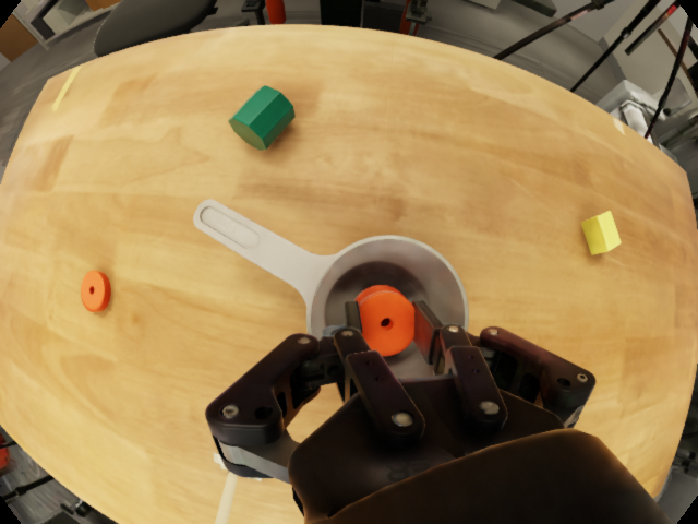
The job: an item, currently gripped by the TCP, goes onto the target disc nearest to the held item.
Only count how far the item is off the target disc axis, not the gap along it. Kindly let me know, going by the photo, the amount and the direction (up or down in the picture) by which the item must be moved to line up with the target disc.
Up, 4 mm
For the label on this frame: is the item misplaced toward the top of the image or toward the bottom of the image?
Bottom
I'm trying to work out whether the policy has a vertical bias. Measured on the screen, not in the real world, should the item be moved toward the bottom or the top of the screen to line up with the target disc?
Top
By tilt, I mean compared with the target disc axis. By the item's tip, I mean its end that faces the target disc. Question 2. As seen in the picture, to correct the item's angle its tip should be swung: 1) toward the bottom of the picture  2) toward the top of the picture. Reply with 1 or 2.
1
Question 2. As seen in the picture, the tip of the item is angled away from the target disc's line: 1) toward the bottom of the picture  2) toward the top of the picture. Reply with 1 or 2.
2
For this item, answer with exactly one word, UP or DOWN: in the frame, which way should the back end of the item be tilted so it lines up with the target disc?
UP
